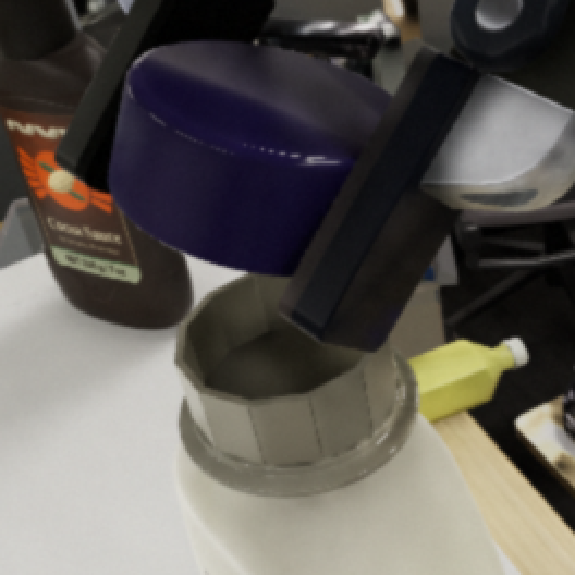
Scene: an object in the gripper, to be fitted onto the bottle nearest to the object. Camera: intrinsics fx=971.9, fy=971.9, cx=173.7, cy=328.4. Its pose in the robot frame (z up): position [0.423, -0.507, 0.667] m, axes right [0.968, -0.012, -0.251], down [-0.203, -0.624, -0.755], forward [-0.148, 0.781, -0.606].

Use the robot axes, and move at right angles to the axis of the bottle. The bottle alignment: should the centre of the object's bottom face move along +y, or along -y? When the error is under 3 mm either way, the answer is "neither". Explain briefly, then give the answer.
Move right ≈ 0.2 mm, along [1.00, 0.06, 0.00]
Move farther from the camera ≈ -0.4 mm, along [-0.06, 1.00, 0.00]
y: 0.2 × 0.06 + -0.4 × 1.0 = -0.4 mm
So: neither

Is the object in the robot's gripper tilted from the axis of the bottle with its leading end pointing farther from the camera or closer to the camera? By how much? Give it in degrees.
Closer, 1 deg

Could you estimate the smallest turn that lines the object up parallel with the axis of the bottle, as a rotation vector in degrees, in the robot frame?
[3, -24, 0]

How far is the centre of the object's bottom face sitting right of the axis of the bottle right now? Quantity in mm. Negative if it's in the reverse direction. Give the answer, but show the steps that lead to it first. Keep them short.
Leading end at (246, 201), bottle at (279, 328)
Gap along the axis ≈ 24.4 mm
Pushed straight on, it lands at (277, 327)
Its miss has a component of 1.5 px left
Scale that way ≈ 6.23 px/mm
Offset = 1.5 / 6.23 = 0.2 mm
So: -0.2

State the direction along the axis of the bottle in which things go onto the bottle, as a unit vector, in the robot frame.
[0.00, 0.00, -1.00]

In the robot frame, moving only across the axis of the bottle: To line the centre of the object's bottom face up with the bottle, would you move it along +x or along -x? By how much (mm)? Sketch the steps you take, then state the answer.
Move right ≈ 0.2 mm, along [1.00, 0.06, 0.00]
Move farther from the camera ≈ -0.4 mm, along [-0.06, 1.00, 0.00]
x: 0.2 × 1.0 + -0.4 × -0.06 = 0.2 mm
So: +x, 0.2 mm

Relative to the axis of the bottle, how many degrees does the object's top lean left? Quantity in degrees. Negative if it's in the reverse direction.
-24

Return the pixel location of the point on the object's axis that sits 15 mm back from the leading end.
(269, 106)

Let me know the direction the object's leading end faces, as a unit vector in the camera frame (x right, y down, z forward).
[-0.16, 0.80, 0.58]

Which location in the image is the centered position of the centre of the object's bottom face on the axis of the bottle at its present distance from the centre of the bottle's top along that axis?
(248, 202)

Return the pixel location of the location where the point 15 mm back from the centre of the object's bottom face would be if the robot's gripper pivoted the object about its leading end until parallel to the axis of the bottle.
(223, 110)
